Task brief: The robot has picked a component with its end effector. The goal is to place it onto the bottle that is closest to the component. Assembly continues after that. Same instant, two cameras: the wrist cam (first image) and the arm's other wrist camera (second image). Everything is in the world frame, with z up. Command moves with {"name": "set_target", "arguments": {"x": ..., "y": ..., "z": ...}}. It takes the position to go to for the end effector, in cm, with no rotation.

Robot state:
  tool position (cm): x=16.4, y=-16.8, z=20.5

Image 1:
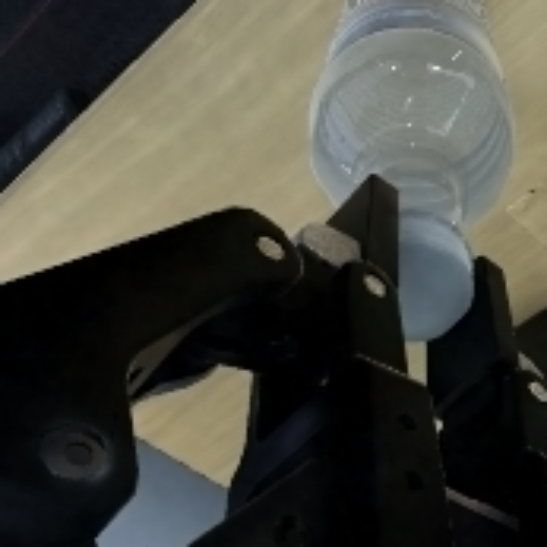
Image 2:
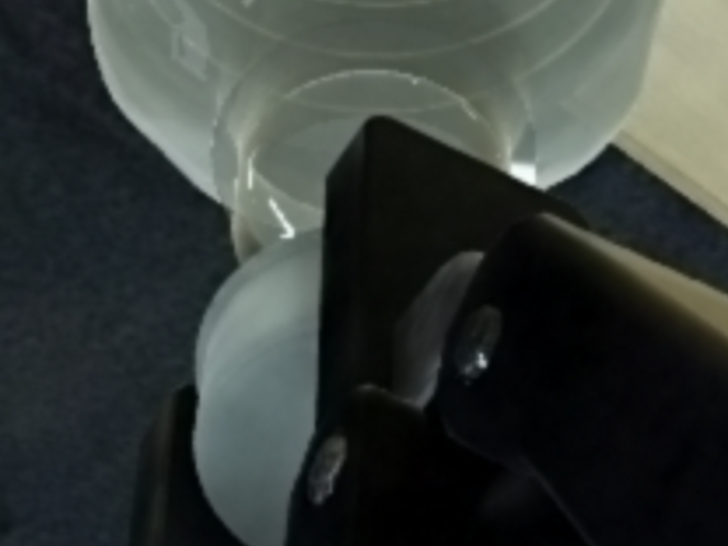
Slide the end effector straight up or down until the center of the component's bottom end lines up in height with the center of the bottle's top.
{"name": "set_target", "arguments": {"x": 16.4, "y": -16.8, "z": 17.9}}
